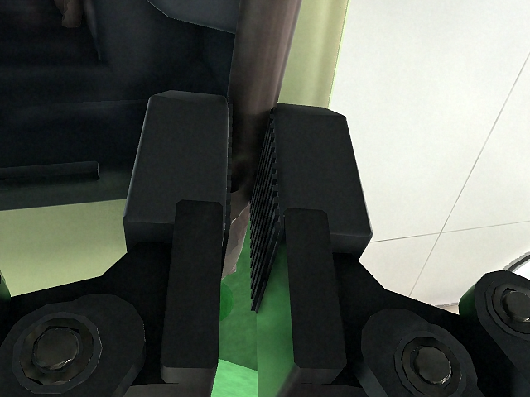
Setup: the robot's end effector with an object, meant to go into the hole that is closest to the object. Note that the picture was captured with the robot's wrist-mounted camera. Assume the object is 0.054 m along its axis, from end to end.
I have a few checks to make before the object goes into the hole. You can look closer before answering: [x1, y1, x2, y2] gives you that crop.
[100, 67, 430, 397]
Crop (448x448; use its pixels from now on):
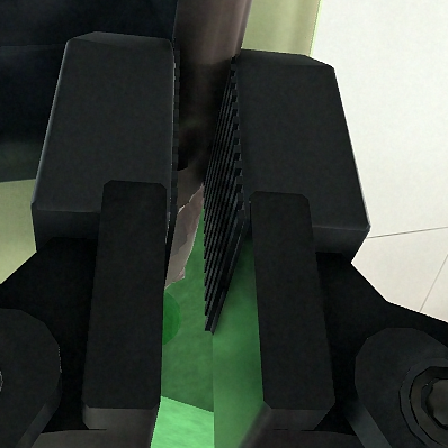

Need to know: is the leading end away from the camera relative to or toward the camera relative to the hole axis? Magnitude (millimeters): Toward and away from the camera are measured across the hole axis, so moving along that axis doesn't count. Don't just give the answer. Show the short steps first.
Leading end at [161, 282], hole at [143, 317]
Gap along the axis ≈ 11.5 mm
Pushed straight in, it lands at [158, 331]
Its miss has a component of 14.2 px toward the camera
Scale that way ≈ 6.27 px/mm
Offset = 14.2 / 6.27 = 2.3 mm
Answer: Toward, 2.3 mm

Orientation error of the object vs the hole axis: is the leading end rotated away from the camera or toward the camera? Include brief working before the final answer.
If it were straight, the object would be seen about 36° from end-on
It's seen about 31° from end-on
Its back end leans 36 - 31 = 5° toward the camera, so its leading end points away from the camera
Answer: Away

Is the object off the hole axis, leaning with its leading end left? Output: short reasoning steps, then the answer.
Leading end at [161, 282]
30 mm back along its center line: [193, 112]
If it were straight, that would be at [172, 91]
The difference has a component of 21.2 px right
At about 10.96 px/mm, that's 21.2 / 10.96 = 1.9 mm
Its back end leans asin(1.9 / 30) = 4° that way, so its leading end points left
Answer: Yes

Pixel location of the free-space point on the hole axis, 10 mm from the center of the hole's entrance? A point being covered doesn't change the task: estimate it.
[144, 274]

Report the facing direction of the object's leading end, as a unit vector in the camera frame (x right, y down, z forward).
[-0.17, 0.63, 0.76]
